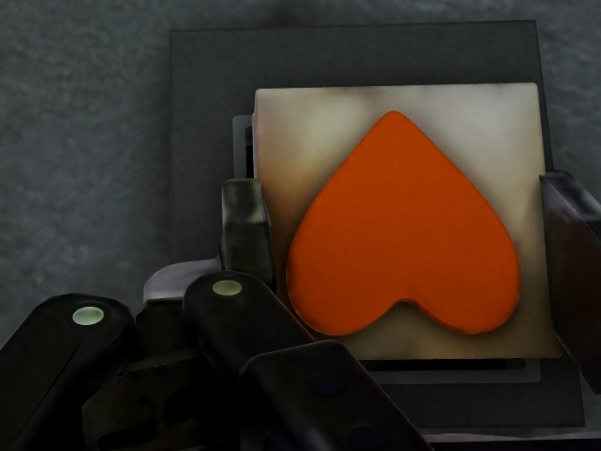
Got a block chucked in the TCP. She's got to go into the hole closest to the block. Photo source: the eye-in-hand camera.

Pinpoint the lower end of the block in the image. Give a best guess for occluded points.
(385, 232)
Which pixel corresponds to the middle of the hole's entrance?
(379, 242)
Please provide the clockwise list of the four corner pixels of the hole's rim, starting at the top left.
(245, 126), (499, 120), (526, 369), (252, 372)
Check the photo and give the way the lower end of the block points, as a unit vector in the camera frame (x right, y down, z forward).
[0.04, 0.21, 0.98]
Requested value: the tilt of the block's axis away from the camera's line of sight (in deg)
12.6°
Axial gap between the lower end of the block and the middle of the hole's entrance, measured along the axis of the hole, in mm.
Can't tell exactly when looking along the axis: probably 2 to 22 mm. A side view would help.
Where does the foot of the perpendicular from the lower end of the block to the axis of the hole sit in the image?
(385, 235)
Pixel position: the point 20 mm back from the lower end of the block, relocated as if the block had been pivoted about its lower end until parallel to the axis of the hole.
(404, 208)
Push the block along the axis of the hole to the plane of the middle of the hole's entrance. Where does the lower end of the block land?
(380, 239)
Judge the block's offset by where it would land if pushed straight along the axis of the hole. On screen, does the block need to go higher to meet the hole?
No
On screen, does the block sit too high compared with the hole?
Yes
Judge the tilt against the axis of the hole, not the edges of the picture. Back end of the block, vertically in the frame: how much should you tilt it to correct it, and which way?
3.8°, up
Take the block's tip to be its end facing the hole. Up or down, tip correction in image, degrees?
Down 3.8°
